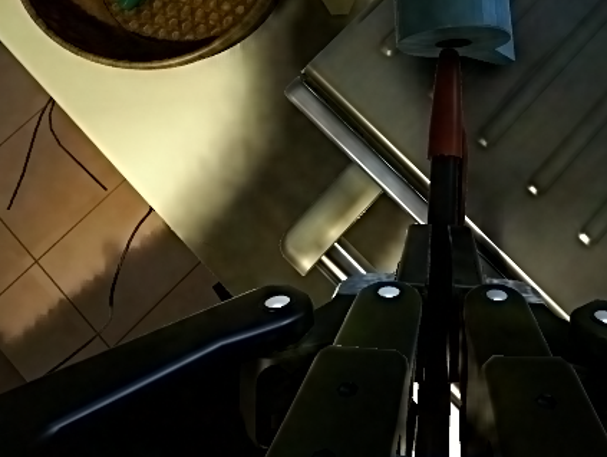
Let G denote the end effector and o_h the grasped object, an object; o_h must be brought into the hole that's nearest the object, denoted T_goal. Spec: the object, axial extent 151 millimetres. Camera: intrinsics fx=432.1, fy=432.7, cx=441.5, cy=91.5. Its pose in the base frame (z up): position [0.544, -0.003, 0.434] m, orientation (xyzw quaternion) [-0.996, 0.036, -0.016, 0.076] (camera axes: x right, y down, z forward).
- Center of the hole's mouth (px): [454, 43]
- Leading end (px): [449, 52]
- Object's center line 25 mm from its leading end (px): [446, 121]
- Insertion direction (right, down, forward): [-0.07, -0.99, 0.15]
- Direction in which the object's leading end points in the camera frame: [0.05, -0.92, 0.38]
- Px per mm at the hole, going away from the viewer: 0.8
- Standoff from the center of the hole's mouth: 2.3 mm
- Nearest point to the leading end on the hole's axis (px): [454, 50]

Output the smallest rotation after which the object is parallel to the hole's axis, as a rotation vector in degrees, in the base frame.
[13, 0, 7]

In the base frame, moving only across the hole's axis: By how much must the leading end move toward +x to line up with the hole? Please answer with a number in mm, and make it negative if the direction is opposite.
1.8

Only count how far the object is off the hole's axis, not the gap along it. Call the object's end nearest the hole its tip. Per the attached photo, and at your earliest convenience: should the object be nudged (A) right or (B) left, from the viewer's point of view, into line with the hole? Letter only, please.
A

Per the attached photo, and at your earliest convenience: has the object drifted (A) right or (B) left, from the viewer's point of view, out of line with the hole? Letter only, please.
B

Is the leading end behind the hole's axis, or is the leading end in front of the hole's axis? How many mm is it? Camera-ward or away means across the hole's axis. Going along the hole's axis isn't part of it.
2.3 mm behind

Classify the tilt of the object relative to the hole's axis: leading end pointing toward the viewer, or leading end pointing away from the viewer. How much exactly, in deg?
14° away

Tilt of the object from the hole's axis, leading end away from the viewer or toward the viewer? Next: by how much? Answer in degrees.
14° away
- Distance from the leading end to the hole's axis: 3.0 mm
